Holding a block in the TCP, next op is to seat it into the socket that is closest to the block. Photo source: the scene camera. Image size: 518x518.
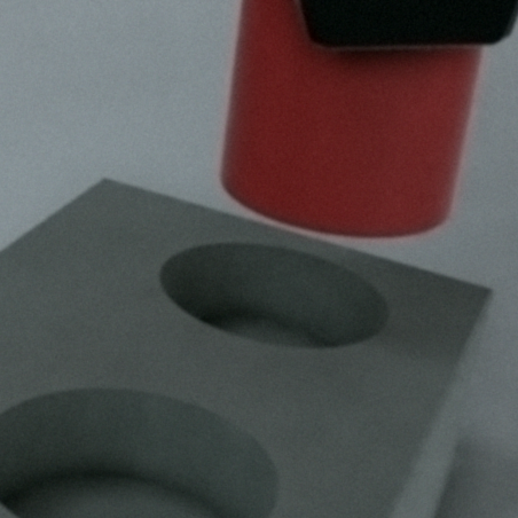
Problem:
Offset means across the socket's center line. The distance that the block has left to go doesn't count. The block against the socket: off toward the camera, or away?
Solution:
toward the camera
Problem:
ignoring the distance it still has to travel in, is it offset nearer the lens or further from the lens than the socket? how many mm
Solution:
nearer the lens, 1.6 mm
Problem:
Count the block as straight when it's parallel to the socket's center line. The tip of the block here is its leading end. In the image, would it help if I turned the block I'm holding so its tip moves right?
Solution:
No
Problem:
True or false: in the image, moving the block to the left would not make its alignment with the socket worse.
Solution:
True
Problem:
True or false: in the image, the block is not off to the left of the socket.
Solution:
True
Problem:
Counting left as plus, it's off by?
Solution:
-4.8 mm
